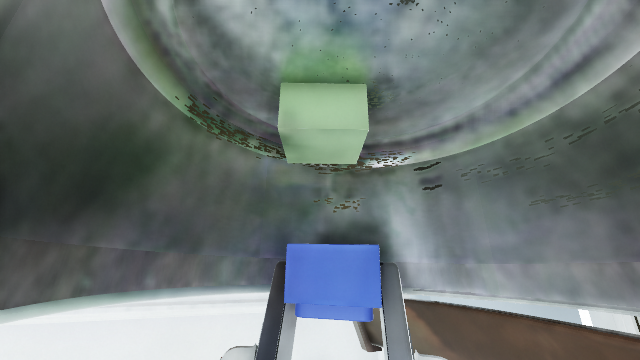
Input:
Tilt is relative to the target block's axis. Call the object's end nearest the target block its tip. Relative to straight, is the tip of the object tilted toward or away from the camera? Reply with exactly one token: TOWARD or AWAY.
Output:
TOWARD
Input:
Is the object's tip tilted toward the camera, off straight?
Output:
Yes.
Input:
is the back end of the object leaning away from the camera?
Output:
yes
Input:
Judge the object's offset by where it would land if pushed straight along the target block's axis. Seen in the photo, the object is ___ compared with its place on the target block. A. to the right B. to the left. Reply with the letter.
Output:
A
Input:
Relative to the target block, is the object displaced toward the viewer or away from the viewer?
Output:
Away from the viewer
